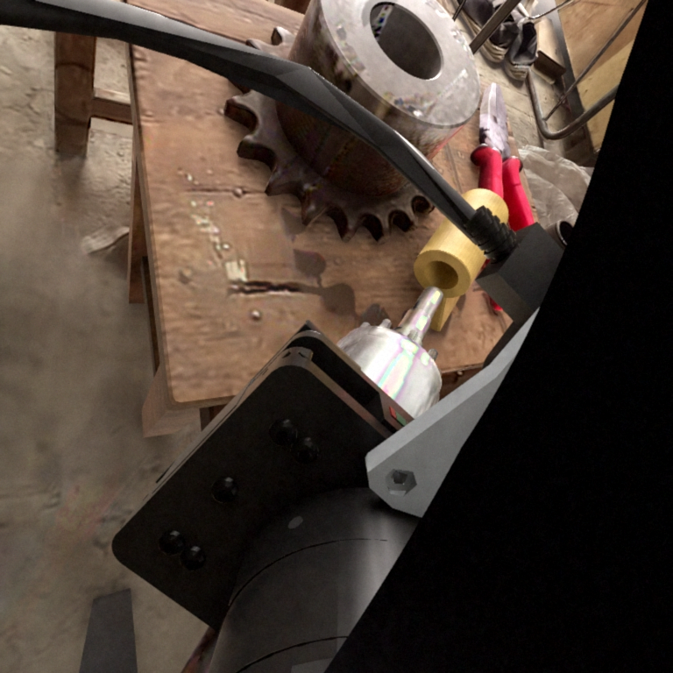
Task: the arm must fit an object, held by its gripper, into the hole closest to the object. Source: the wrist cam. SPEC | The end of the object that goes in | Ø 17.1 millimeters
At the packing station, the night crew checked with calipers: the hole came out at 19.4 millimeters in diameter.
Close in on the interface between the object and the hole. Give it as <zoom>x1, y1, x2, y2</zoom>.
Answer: <zoom>320, 200, 490, 370</zoom>
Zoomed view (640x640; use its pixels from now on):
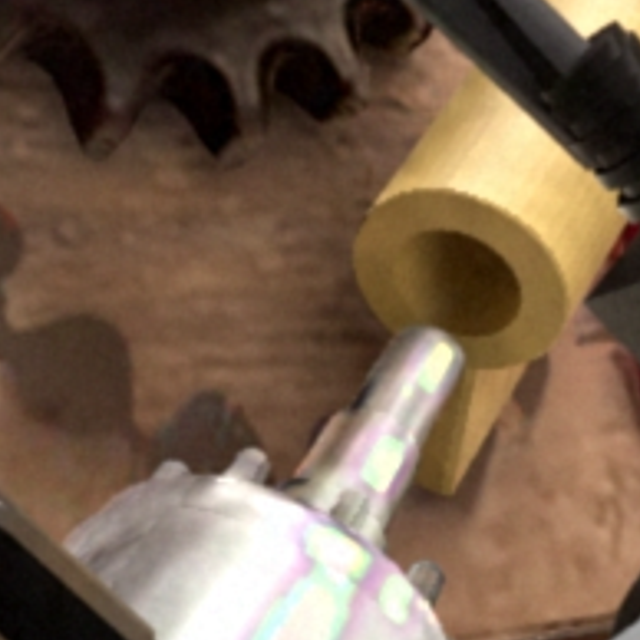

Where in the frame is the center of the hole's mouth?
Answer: x=456, y=284

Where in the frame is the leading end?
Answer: x=429, y=352

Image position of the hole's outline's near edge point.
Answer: x=483, y=241

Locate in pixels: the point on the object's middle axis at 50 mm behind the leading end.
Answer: x=286, y=590

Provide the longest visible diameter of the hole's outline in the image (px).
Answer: 136 px

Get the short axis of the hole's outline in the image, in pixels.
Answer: 97 px

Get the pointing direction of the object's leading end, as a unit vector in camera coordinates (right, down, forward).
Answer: [0.50, -0.67, 0.55]

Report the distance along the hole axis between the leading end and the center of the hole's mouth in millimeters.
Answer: 6 mm

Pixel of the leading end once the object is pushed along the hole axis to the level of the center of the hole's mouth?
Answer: x=445, y=328

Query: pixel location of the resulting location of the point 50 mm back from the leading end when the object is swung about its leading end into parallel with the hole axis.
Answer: x=273, y=597

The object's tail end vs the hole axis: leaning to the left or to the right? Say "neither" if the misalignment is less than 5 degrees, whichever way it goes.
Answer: neither

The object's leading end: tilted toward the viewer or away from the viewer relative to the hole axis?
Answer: away

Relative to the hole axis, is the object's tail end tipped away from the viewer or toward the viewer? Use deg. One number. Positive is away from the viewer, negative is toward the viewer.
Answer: -3

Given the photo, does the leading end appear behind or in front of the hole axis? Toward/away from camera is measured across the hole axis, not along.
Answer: behind

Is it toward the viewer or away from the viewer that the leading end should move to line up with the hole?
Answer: toward

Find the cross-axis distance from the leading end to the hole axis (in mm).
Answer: 9 mm
